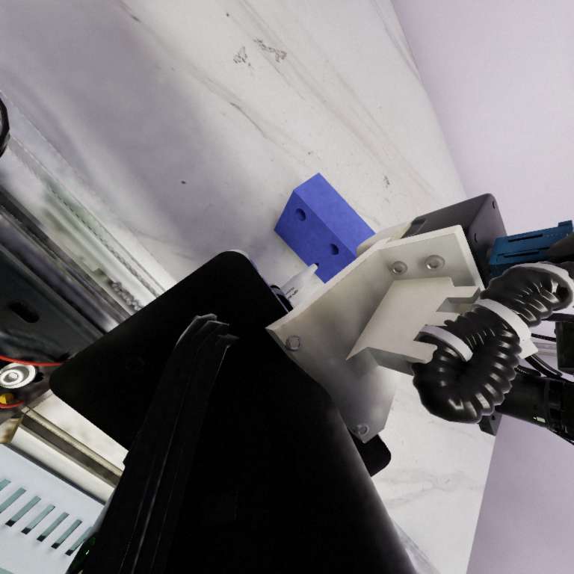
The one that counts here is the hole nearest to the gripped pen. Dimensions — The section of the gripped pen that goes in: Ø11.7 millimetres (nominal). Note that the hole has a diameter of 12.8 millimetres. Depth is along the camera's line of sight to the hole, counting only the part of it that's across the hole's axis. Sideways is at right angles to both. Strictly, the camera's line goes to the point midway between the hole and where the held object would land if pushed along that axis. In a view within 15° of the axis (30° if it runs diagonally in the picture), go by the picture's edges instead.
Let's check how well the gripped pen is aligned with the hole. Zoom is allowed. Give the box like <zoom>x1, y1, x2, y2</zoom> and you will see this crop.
<zoom>290, 220, 390, 320</zoom>
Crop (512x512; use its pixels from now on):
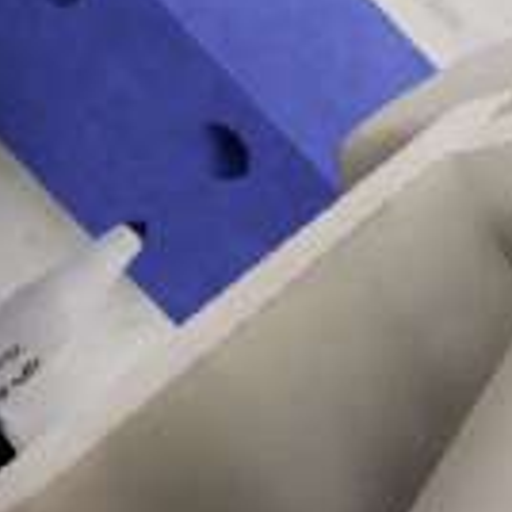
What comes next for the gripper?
Tilt the gripped pen's back end 3° right and 7° toward the camera, pivoting on its leading end. Move the gripped pen 2.1 mm toward the camera. Then guide it straight in.
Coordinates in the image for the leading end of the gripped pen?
(147, 220)
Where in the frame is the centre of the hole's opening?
(219, 151)
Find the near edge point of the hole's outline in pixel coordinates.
(236, 134)
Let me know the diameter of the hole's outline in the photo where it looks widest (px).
68 px
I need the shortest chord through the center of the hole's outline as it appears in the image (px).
47 px
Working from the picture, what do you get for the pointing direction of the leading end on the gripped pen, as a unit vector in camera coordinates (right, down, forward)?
[0.71, -0.63, 0.32]
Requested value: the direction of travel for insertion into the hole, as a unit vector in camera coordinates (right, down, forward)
[0.65, -0.63, 0.43]
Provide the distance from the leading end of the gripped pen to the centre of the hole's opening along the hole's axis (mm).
21.4 mm
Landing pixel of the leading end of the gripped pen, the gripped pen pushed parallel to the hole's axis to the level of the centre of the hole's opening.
(212, 155)
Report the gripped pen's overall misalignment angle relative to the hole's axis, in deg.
7°
